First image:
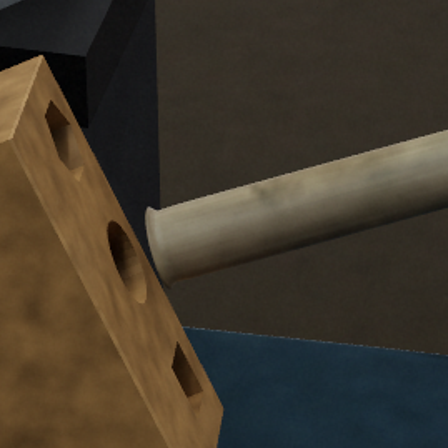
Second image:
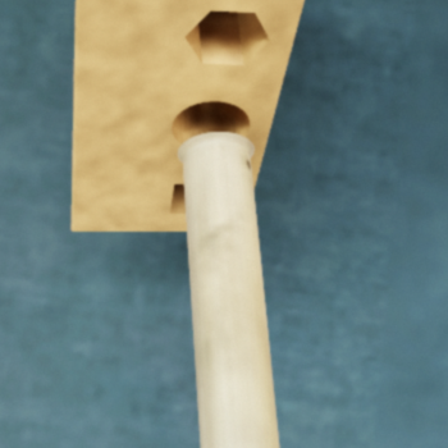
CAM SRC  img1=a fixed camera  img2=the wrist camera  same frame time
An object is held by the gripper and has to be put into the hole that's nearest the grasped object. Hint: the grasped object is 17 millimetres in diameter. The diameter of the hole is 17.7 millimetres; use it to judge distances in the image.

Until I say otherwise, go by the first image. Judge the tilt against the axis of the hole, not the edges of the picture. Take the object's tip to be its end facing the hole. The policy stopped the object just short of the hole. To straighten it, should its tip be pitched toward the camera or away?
Its tip should be pitched away from the camera.

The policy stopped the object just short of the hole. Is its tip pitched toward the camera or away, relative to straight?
Its tip is pitched toward the camera.
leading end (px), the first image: (159, 248)
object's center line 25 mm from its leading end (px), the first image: (278, 216)

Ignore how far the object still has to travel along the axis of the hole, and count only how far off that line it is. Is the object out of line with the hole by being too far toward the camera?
No

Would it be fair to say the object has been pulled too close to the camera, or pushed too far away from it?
pushed
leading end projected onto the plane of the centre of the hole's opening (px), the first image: (127, 261)

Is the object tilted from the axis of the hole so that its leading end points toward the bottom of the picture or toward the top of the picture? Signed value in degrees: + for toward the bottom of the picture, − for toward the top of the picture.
-6.3

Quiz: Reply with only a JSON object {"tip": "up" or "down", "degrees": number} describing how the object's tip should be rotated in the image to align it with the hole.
{"tip": "down", "degrees": 6.3}
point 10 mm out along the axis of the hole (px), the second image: (214, 161)
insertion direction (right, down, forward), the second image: [-0.12, -0.78, 0.61]
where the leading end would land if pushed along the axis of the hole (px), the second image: (213, 127)
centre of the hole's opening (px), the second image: (211, 126)
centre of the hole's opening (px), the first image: (127, 261)
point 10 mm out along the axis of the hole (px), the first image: (172, 244)
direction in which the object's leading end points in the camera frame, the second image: [-0.10, -0.85, 0.52]
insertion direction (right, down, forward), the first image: [-0.90, 0.36, 0.22]
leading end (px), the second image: (216, 152)
